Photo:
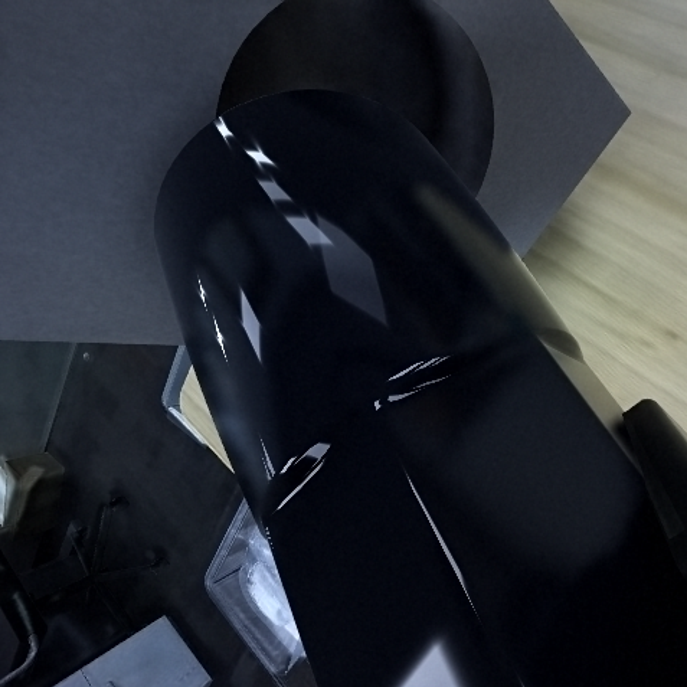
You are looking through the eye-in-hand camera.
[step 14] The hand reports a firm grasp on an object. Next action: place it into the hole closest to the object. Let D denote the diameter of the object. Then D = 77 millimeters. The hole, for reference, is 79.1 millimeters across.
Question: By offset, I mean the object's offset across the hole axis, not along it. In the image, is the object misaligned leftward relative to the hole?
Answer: Yes
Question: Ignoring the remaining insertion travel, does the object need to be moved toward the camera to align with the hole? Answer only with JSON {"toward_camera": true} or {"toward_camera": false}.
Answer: {"toward_camera": true}
